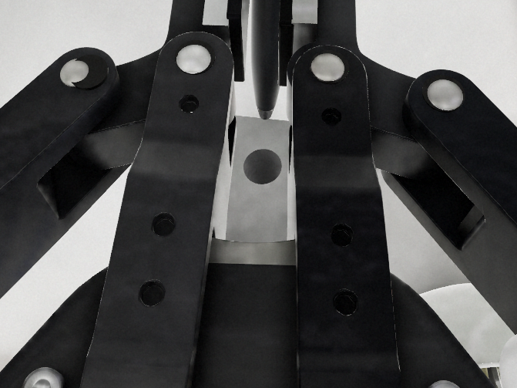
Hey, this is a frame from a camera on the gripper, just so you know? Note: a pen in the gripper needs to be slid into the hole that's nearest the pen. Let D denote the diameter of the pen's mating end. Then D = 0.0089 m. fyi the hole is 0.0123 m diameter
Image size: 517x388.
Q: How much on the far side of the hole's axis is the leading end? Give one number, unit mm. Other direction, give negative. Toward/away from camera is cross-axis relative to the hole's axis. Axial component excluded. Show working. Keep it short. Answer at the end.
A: Leading end at (265, 115), hole at (262, 166)
Gap along the axis ≈ 22.0 mm
Pushed straight in, it lands at (270, 148)
Its miss has a component of 16.1 px to the far side
Scale that way ≈ 2.82 px/mm
Offset = 16.1 / 2.82 = 5.7 mm
Answer: 5.7
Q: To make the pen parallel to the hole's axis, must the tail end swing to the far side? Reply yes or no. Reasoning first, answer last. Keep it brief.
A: If it were straight, the pen would be seen about 29° from end-on
It's seen about 33° from end-on
Its tail end leans 33 - 29 = 4° to the far side, so its leading end points to the near side
Answer: No
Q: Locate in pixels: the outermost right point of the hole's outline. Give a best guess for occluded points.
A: (281, 162)
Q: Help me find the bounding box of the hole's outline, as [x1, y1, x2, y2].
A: [243, 149, 281, 184]
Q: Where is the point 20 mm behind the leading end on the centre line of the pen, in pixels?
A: (267, 75)
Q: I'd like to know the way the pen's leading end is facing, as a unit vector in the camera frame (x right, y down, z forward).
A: [-0.03, 0.57, 0.82]
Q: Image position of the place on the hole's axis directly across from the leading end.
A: (255, 135)
